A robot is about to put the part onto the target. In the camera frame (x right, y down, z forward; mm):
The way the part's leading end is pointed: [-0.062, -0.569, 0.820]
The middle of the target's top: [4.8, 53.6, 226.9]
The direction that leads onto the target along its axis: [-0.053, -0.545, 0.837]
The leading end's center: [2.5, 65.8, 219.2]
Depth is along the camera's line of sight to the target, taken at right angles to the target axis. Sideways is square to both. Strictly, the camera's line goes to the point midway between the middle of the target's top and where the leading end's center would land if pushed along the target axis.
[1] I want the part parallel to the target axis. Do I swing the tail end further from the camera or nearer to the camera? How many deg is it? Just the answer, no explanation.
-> 2° nearer
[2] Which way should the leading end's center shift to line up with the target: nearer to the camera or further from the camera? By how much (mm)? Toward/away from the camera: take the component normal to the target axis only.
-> 6 mm nearer
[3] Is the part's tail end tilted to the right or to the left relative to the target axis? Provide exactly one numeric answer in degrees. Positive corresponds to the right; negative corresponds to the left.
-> 0
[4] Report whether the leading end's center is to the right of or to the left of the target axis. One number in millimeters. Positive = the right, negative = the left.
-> -3
